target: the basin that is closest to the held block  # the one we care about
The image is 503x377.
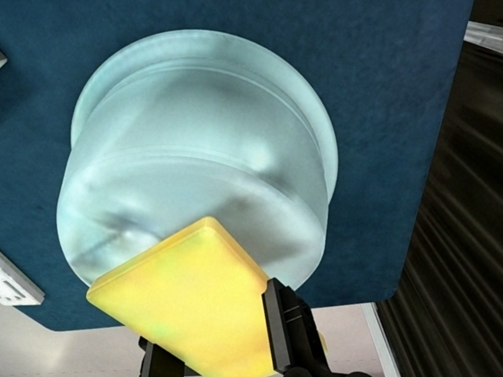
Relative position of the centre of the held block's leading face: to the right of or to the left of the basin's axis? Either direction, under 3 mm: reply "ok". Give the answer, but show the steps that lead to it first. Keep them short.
Leading end at (218, 309), basin at (190, 269)
Gap along the axis ≈ 43.8 mm
Pushed straight on, it lands at (224, 245)
Its miss has a component of 30.1 px right
Scale that way ≈ 1.48 px/mm
Offset = 30.1 / 1.48 = 20.3 mm
=> right

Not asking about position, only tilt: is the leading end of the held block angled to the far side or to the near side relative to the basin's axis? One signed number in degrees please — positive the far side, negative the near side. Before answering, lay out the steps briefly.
If it were straight, the held block would be seen about 62° from end-on
It's seen about 53° from end-on
Its back end leans 62 - 53 = 9° to the near side, so its leading end points to the far side
=> 9

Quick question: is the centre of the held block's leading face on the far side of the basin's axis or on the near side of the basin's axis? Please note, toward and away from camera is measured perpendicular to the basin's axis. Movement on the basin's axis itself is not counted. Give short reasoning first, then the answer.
Leading end at (218, 309), basin at (190, 269)
Gap along the axis ≈ 43.8 mm
Pushed straight on, it lands at (224, 245)
Its miss has a component of 28.0 px to the near side
Scale that way ≈ 0.92 px/mm
Offset = 28.0 / 0.92 = 30.4 mm
=> near side

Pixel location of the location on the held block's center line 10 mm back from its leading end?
(217, 326)

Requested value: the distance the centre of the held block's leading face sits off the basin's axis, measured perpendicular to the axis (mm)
36.7
